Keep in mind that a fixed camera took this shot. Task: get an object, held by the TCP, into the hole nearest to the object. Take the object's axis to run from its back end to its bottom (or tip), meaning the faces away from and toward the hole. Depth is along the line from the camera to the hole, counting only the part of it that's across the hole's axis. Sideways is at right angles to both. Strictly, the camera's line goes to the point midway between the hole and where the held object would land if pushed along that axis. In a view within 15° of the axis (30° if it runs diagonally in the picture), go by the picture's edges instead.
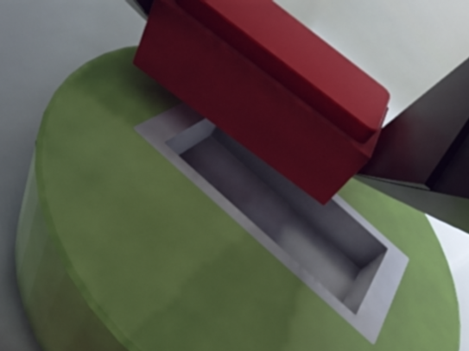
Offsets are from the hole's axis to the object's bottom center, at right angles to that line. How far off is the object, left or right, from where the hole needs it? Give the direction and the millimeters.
23 mm left

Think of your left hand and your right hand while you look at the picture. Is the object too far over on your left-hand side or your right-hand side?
It's too far over on the left-hand side.

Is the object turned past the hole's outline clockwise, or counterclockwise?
counterclockwise

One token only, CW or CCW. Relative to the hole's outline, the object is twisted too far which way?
CCW

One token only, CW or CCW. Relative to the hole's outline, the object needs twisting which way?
CW

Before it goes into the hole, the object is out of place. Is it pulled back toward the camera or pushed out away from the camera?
Pushed out

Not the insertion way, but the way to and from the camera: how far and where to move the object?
17 mm closer to the camera
